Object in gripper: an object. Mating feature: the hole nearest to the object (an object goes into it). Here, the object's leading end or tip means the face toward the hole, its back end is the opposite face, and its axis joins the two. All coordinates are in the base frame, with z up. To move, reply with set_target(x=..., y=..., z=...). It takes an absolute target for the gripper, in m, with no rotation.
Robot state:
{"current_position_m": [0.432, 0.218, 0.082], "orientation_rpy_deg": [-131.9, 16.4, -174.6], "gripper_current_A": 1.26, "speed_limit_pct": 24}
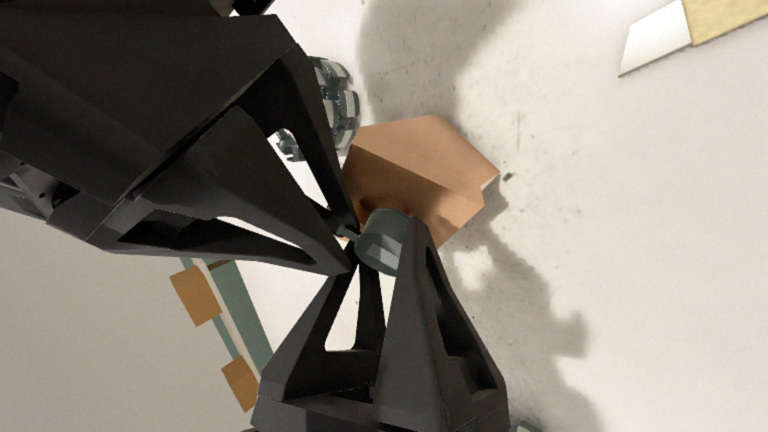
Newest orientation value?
[-131.9, 16.4, -174.6]
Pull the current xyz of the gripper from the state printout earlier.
[0.432, 0.218, 0.082]
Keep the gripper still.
set_target(x=0.432, y=0.218, z=0.082)
